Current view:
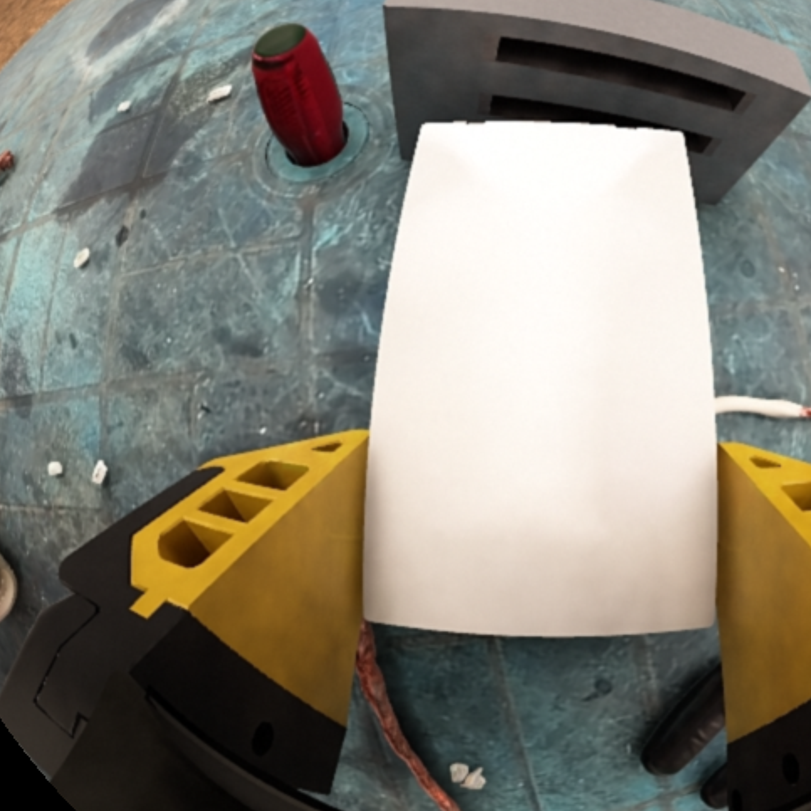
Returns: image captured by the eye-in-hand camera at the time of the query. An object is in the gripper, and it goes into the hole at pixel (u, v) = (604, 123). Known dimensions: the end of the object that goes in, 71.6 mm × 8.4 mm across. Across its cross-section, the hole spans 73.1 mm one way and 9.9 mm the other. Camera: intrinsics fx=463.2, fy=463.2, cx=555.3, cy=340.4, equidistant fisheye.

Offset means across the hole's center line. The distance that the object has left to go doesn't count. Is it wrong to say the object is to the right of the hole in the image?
Yes
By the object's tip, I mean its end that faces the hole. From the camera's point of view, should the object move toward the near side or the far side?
Toward the far side.
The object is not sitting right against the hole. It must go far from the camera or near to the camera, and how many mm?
Far from the camera, by 14.2 mm.
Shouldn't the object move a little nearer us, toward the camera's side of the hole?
No
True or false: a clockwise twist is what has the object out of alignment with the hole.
False
